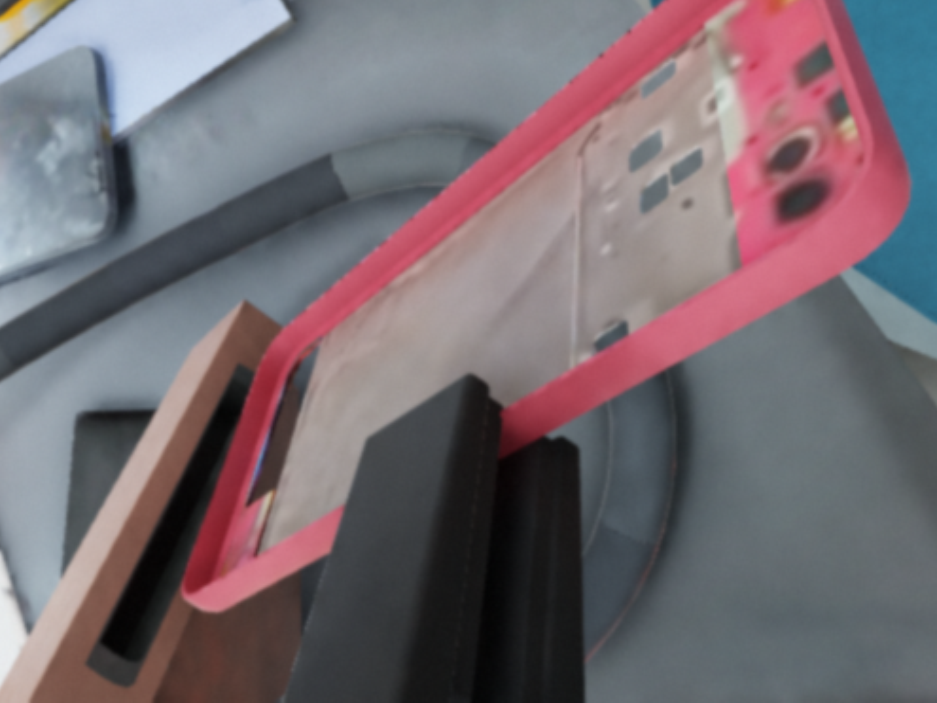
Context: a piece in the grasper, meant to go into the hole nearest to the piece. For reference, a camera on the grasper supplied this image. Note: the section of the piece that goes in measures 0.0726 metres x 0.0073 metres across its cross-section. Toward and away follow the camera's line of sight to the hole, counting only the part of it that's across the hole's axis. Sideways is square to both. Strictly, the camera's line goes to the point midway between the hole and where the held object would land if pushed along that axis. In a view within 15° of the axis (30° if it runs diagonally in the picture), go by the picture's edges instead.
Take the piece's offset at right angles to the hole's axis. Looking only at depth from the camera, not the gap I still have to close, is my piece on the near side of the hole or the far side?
It's on the far side.
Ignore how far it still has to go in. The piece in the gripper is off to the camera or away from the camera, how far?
Away from the camera, 4.4 mm.
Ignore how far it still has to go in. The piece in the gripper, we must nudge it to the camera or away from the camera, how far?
To the camera, 4.4 mm.
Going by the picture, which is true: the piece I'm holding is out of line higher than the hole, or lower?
higher
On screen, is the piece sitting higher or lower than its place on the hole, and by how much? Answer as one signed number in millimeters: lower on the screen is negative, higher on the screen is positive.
+0.7 mm
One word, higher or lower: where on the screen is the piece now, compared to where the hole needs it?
higher
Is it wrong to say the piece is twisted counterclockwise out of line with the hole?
No
